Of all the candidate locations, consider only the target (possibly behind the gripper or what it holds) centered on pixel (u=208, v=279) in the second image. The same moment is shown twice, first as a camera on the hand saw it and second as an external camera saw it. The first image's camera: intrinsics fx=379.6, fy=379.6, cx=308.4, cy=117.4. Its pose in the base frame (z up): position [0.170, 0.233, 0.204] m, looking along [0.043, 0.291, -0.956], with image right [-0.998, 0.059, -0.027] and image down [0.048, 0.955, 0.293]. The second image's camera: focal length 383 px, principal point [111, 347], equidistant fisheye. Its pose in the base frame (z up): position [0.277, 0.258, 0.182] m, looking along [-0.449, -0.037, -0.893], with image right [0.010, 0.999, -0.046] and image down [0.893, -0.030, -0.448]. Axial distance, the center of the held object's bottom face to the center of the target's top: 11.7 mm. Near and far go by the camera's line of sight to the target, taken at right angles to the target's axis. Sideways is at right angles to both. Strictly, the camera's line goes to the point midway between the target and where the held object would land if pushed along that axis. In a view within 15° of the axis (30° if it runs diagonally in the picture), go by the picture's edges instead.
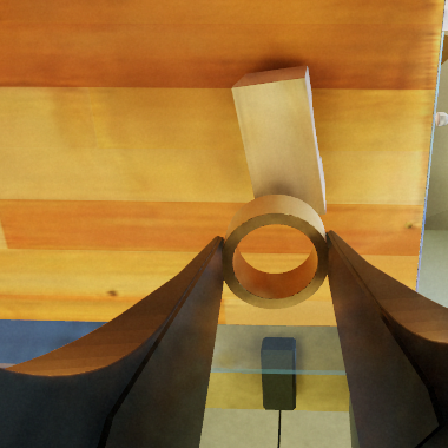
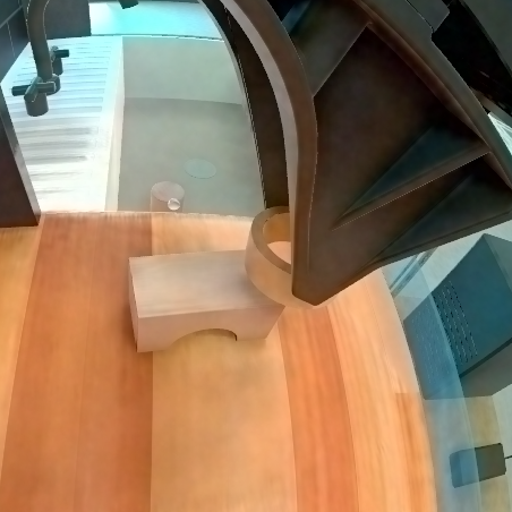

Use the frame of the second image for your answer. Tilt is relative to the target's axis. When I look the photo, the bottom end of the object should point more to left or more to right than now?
left
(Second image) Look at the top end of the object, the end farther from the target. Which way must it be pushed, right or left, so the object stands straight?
Right
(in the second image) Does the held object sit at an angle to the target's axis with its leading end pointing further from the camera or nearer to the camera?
nearer
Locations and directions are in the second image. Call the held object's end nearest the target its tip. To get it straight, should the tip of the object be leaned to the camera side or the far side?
Lean it 4° to the far side.
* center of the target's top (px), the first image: [280, 154]
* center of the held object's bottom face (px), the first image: [276, 239]
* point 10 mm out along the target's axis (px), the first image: [278, 164]
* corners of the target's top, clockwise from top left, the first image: [230, 87], [305, 76], [326, 215], [259, 223]
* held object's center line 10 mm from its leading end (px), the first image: [275, 254]
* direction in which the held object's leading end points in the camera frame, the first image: [-0.07, -0.24, 0.97]
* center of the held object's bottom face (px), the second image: [293, 268]
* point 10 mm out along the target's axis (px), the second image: [212, 263]
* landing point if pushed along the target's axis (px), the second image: [284, 286]
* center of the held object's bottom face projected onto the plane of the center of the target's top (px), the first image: [279, 223]
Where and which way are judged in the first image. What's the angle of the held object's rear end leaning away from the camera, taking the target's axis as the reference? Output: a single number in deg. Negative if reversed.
-4
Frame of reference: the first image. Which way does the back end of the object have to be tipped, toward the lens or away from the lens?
Away from the lens
